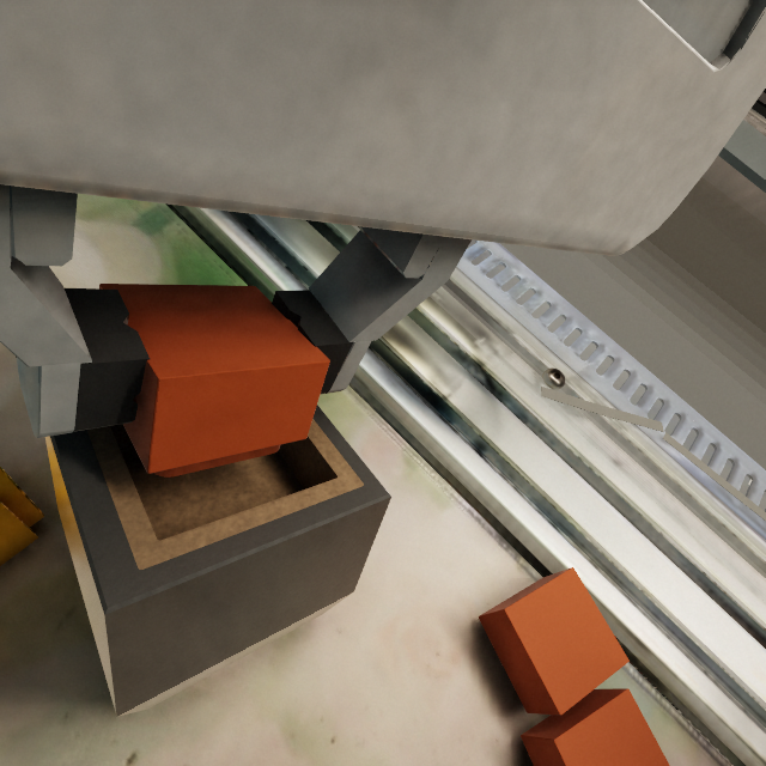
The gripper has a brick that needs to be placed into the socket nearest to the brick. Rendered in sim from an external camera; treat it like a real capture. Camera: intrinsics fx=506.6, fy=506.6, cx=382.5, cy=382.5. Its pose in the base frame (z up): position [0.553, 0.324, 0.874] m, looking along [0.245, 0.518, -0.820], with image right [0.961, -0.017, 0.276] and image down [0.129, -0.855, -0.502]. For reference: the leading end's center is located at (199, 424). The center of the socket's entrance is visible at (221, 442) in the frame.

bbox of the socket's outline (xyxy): [102, 376, 338, 541]
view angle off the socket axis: 45°
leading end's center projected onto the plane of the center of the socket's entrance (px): (199, 431)
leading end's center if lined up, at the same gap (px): (221, 435)
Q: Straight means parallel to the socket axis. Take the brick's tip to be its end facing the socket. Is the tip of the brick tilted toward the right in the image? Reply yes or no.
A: no
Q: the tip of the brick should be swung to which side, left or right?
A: right
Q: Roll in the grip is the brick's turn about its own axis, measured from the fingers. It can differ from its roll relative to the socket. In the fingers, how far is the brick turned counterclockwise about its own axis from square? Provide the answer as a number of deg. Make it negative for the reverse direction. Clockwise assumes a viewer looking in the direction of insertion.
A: 0
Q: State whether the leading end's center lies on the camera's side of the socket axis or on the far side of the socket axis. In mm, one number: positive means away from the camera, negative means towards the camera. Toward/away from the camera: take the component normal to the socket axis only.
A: +3
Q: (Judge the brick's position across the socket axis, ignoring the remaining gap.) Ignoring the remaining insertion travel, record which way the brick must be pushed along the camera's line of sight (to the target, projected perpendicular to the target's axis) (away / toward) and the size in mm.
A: Toward, 3 mm
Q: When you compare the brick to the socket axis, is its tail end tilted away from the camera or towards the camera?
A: away
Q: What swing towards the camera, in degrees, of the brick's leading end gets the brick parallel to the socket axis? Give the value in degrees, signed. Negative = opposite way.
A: -4
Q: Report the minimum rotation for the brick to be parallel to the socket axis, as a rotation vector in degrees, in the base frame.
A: [5, -4, 2]
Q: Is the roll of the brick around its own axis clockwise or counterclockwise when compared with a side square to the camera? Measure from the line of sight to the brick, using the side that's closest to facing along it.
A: counterclockwise
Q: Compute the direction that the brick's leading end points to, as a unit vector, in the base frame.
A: [-0.07, -0.45, -0.89]
